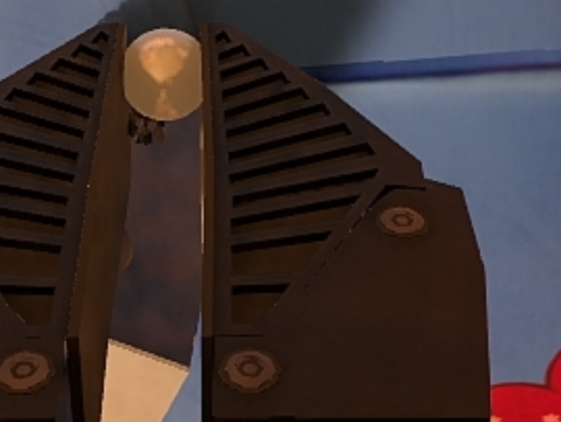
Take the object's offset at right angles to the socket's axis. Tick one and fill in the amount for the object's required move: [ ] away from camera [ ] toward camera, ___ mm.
Toward camera, 4.0 mm
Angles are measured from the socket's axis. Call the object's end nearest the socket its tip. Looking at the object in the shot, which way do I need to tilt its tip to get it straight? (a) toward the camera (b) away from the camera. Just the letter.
a
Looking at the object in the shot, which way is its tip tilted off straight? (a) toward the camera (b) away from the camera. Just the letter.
b
